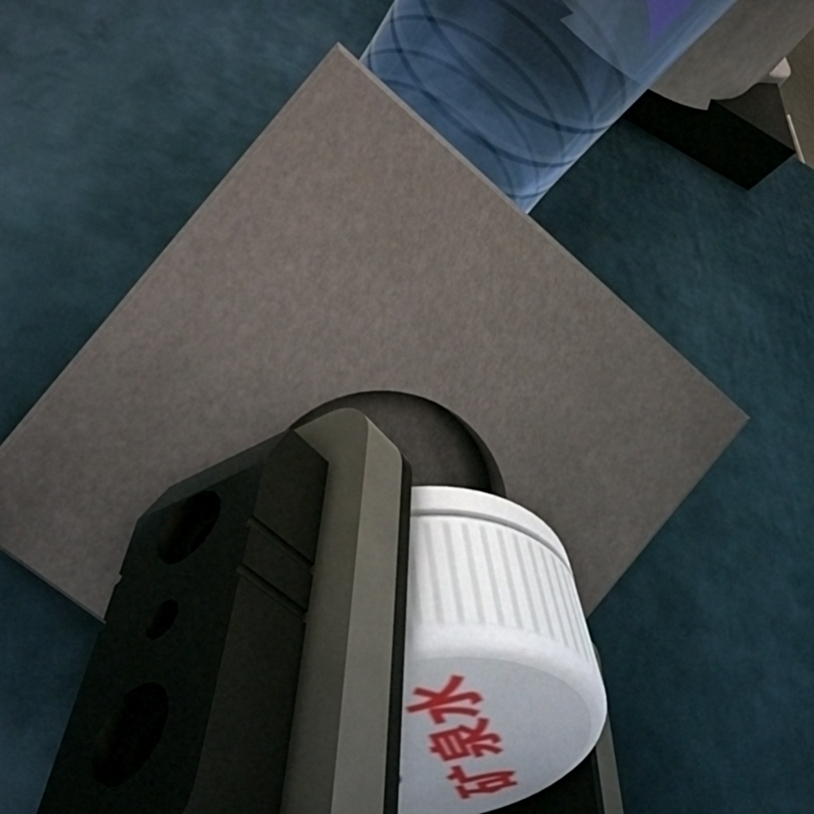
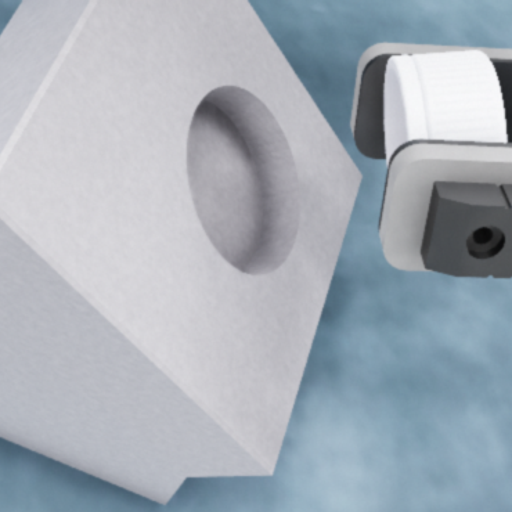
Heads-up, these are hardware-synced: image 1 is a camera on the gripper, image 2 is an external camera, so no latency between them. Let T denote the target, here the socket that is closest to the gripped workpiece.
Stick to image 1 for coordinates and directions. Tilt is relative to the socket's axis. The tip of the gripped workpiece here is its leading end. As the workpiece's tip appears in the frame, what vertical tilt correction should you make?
Tip tilted down

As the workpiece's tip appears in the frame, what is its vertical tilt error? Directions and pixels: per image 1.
Tip tilted up

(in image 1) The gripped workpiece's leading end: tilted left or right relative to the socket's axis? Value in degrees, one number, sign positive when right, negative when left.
+1
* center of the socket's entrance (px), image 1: [380, 521]
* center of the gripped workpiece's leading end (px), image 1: [413, 594]
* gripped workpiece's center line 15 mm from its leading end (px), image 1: [429, 728]
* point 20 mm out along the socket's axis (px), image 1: [397, 559]
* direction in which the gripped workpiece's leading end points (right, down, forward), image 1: [-0.09, -0.64, 0.76]
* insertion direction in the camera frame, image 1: [-0.14, -0.10, 0.99]
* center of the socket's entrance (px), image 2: [247, 181]
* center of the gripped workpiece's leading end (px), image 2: [396, 148]
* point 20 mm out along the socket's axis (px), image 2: [331, 162]
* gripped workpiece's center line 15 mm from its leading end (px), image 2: [476, 141]
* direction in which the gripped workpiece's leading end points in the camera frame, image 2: [-0.99, 0.10, -0.04]
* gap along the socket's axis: 34.2 mm
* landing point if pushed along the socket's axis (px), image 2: [247, 181]
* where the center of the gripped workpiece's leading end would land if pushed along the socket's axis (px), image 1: [379, 519]

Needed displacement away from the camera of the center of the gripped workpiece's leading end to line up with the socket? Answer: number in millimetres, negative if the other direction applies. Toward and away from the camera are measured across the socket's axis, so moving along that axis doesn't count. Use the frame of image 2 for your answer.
+0.3

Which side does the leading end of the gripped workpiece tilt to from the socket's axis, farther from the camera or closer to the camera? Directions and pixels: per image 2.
closer
